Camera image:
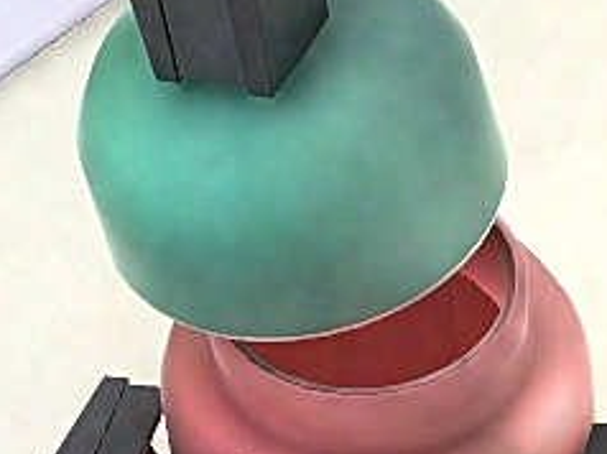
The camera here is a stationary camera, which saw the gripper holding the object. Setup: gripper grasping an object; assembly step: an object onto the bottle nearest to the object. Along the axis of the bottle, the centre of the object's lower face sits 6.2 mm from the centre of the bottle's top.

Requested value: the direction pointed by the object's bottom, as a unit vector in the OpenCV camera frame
[0.23, 0.67, 0.70]

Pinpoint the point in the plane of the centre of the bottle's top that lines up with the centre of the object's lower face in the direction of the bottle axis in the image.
[310, 221]

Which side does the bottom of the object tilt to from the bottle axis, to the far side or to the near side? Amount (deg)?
near side, 5°

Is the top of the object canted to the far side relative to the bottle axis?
yes

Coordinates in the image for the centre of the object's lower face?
[308, 199]

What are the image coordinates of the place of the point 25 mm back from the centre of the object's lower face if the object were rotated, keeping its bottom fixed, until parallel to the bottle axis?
[296, 104]

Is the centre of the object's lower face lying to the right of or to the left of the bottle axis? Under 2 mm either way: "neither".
left

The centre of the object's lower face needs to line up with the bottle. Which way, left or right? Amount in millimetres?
right, 8 mm

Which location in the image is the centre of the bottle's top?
[364, 278]

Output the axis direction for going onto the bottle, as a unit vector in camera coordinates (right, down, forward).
[0.08, 0.63, 0.77]

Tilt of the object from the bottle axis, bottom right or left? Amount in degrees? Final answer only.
right, 8°

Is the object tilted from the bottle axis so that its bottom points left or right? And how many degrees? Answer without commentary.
right, 8°

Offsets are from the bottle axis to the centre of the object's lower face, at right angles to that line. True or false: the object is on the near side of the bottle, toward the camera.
False

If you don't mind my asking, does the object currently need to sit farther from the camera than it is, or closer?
closer

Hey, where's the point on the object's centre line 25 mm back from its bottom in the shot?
[274, 99]

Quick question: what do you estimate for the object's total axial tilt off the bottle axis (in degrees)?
10°
